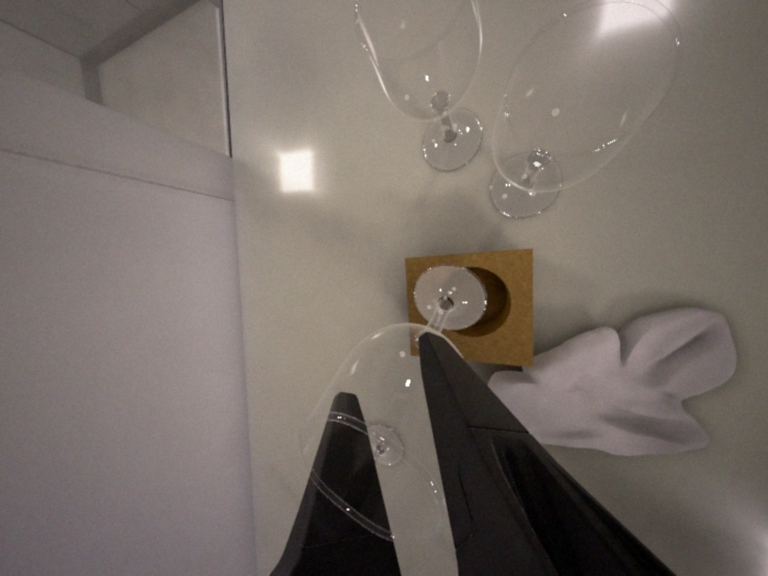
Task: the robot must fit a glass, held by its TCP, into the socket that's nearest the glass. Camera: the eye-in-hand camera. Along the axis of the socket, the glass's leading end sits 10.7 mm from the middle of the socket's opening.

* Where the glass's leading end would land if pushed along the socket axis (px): (450, 295)
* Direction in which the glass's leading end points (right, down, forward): [0.41, -0.37, 0.83]
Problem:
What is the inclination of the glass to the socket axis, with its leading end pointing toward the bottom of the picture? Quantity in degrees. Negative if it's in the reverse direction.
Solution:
-15
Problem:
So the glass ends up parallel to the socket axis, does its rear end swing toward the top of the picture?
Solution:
Yes
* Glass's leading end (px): (448, 297)
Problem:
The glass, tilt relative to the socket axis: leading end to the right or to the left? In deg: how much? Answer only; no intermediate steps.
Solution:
Right, 2°
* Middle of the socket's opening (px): (471, 302)
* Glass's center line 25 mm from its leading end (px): (442, 311)
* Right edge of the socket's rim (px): (511, 305)
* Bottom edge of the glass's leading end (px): (448, 328)
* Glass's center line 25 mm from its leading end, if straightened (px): (443, 303)
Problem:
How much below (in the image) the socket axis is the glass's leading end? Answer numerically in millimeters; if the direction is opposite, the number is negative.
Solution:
-4.6
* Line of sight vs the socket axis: 11°
